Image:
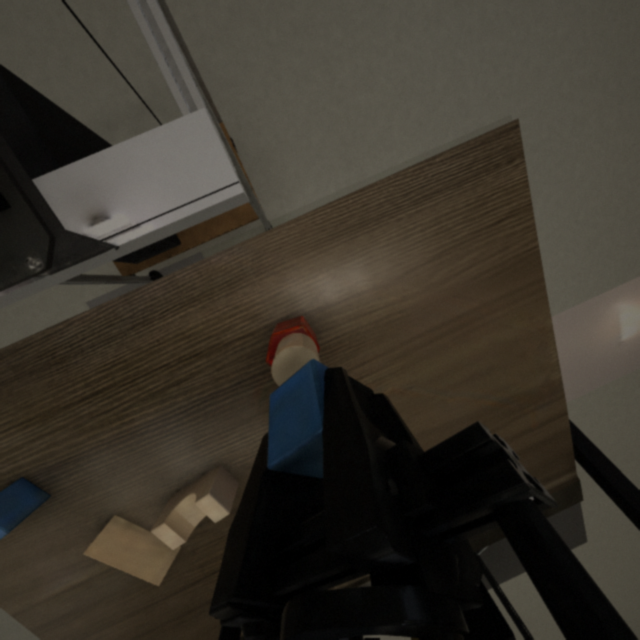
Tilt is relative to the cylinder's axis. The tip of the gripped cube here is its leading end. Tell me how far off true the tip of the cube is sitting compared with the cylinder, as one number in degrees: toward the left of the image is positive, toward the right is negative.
4°
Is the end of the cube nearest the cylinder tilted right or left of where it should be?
left
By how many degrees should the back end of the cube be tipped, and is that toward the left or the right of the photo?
4°, toward the left.
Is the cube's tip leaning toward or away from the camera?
It's leaning toward the camera.
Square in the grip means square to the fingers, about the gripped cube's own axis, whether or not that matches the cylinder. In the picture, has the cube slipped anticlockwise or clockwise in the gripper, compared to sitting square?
clockwise
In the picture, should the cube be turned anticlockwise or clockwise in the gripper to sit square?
anticlockwise
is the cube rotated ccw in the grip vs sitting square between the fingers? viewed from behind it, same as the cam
no
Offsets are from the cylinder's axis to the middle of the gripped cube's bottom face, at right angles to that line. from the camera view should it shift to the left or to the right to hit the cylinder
to the left
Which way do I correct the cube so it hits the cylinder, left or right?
left
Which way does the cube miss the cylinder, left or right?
right
